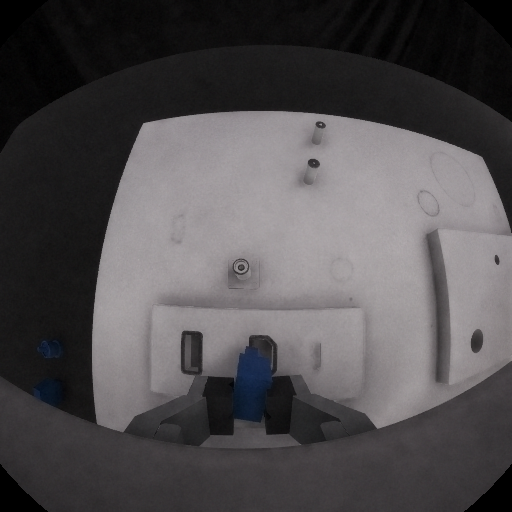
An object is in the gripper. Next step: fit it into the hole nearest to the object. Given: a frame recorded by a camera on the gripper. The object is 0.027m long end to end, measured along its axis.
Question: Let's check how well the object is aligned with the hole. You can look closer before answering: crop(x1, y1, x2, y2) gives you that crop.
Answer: crop(200, 320, 310, 430)
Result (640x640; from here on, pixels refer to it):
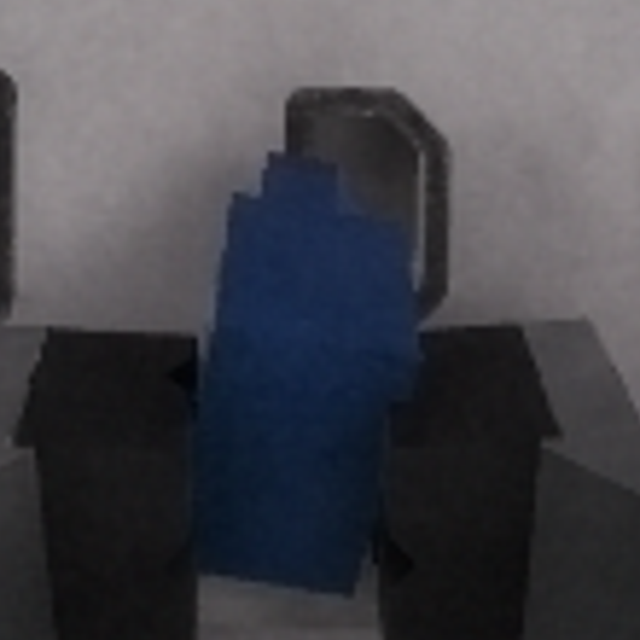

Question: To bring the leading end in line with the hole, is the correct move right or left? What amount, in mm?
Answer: Right, 5.3 mm

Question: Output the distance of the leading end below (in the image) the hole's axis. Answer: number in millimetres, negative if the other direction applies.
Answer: 1.1

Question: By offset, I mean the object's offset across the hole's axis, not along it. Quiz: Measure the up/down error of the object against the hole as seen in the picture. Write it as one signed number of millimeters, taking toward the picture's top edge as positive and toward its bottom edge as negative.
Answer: -1.1 mm

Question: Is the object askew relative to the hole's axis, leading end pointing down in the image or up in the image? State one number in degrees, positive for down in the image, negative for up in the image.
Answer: -20

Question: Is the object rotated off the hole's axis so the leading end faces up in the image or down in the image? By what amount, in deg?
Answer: Up, 20 deg
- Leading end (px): [299, 254]
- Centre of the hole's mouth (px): [366, 220]
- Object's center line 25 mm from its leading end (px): [277, 450]
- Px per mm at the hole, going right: 11.6
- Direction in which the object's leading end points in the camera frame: [0.04, -0.07, 1.00]
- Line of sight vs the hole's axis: 9 deg
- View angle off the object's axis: 31 deg
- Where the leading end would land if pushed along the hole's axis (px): [305, 232]
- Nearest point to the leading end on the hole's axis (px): [367, 242]
